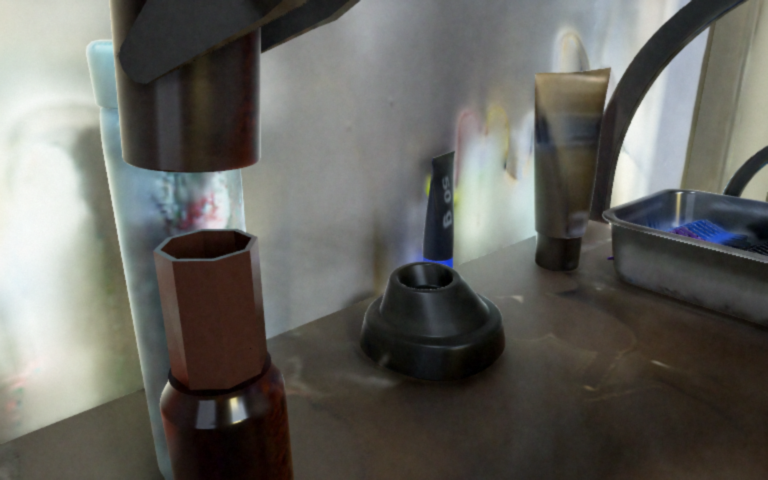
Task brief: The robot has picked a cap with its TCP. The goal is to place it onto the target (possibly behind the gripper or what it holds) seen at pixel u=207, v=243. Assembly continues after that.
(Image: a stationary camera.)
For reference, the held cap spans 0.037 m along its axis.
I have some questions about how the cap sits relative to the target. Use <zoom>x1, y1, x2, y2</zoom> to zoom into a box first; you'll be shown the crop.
<zoom>40, 20, 350, 330</zoom>
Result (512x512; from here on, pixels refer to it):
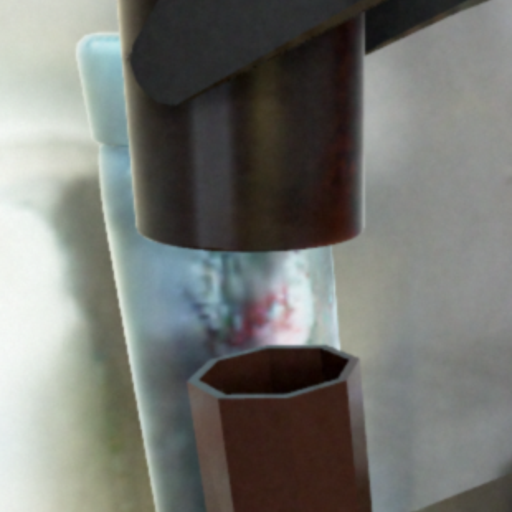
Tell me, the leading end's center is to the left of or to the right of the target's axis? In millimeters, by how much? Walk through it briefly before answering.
Leading end at (255, 228), target at (276, 369)
Gap along the axis ≈ 21.2 mm
Pushed straight on, it lands at (272, 375)
Its miss has a component of 4.5 px left
Scale that way ≈ 7.27 px/mm
Offset = 4.5 / 7.27 = 0.6 mm
Answer: Left, 0.6 mm
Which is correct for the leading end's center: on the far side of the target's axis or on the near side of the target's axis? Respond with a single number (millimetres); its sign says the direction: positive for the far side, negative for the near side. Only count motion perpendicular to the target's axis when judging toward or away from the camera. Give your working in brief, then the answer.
Leading end at (255, 228), target at (276, 369)
Gap along the axis ≈ 21.2 mm
Pushed straight on, it lands at (272, 375)
Its miss has a component of 5.6 px to the near side
Scale that way ≈ 2.28 px/mm
Offset = 5.6 / 2.28 = 2.5 mm
Answer: -2.5
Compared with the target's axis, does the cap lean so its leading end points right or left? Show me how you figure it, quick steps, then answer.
Leading end at (255, 228)
20 mm back along its center line: (246, 73)
If it were straight, that would be at (237, 73)
The difference has a component of 9.5 px right
At about 8.26 px/mm, that's 9.5 / 8.26 = 1.2 mm
Its tail end leans asin(1.2 / 20) = 3° that way, so its leading end points left
Answer: Left
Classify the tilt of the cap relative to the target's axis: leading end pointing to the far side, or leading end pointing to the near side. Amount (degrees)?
Far side, 2°
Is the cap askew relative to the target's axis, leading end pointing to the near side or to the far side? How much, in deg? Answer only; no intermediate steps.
Far side, 2°
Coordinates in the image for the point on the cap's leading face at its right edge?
(364, 227)
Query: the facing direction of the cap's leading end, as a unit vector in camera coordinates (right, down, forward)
[-0.06, 0.94, 0.34]
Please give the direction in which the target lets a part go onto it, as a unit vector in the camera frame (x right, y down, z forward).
[0.00, 0.94, 0.34]
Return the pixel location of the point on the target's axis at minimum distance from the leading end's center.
(259, 224)
